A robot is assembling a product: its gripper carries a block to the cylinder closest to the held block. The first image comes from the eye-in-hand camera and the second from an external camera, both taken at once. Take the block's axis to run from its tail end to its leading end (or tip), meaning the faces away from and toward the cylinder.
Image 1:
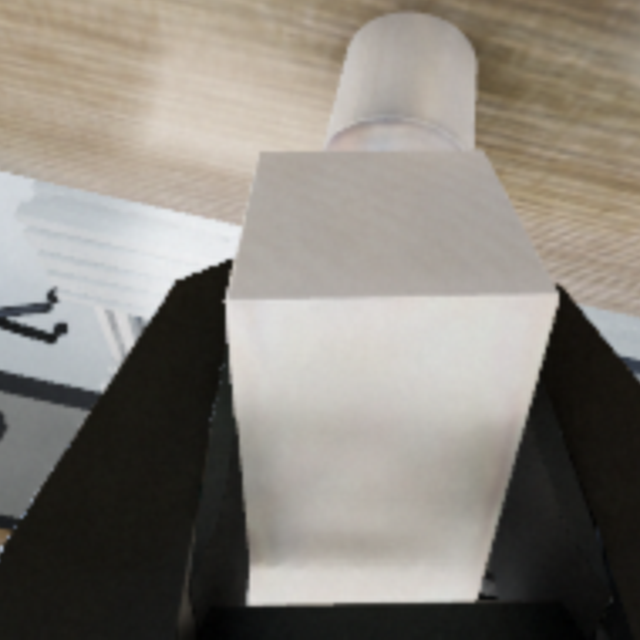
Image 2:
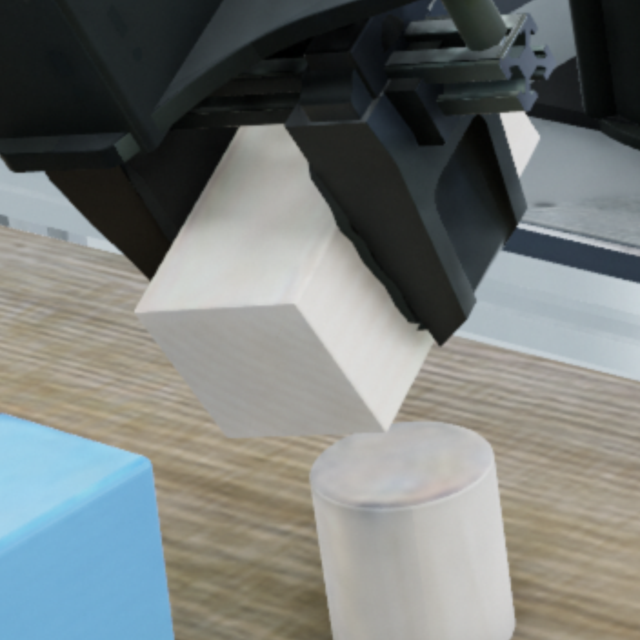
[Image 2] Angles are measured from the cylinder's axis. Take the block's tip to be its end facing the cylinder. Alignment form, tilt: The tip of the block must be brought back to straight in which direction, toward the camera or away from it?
The tip must be brought back 13° toward the camera.
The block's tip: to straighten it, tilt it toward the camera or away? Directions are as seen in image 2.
Toward, by 13°.
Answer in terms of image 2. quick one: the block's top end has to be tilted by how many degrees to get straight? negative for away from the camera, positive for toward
-13°
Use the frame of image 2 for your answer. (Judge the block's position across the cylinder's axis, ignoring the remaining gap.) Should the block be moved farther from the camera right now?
Yes
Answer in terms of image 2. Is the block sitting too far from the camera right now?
No
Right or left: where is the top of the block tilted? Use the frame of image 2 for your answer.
left
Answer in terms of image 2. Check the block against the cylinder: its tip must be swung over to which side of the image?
Left
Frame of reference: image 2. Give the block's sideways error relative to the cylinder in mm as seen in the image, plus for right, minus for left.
+1 mm
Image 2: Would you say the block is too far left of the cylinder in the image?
No
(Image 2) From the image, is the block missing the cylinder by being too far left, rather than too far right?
No
